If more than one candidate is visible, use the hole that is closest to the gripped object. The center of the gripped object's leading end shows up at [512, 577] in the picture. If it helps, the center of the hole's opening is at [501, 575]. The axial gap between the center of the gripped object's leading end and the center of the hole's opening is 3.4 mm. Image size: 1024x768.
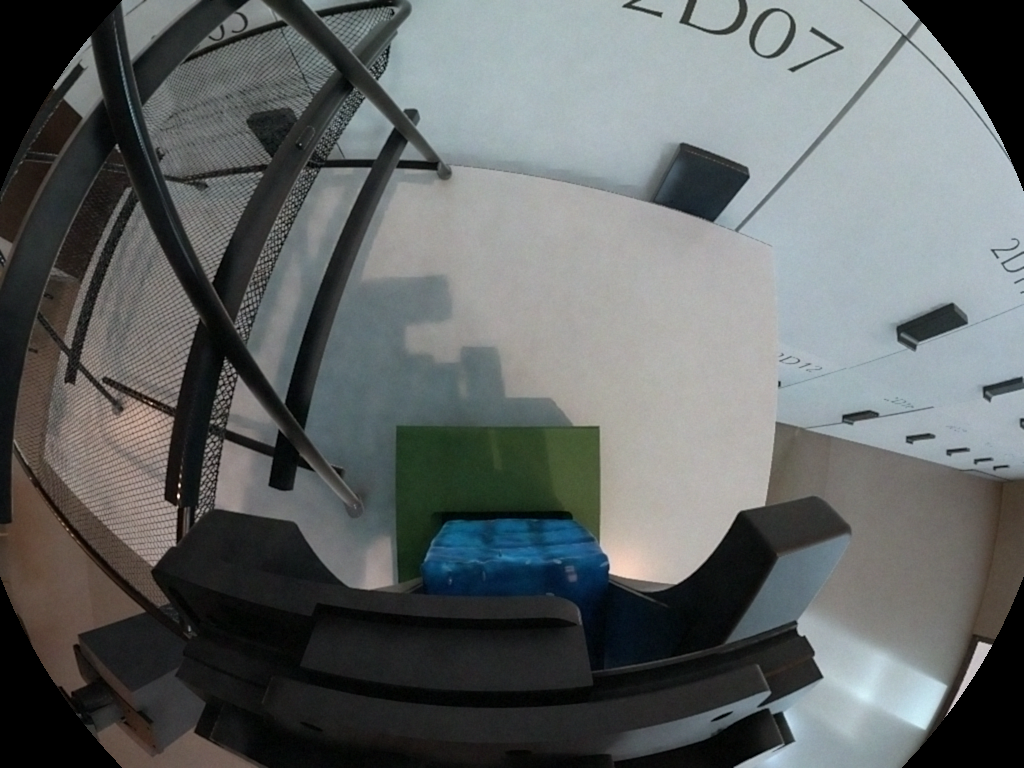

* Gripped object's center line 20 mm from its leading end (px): [513, 593]
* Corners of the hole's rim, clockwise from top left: [430, 509], [572, 510], [570, 630], [434, 630]
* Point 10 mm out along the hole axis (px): [501, 582]
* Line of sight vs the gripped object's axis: 21°
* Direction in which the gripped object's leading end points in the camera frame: [-0.02, 0.15, 0.99]
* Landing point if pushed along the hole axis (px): [512, 575]
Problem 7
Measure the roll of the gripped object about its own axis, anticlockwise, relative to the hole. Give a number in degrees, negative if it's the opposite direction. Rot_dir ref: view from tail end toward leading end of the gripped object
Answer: 1
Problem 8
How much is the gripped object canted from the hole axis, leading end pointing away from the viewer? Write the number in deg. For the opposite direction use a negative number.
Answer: -2
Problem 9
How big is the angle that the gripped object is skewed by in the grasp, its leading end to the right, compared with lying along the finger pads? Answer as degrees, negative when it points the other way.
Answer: 0
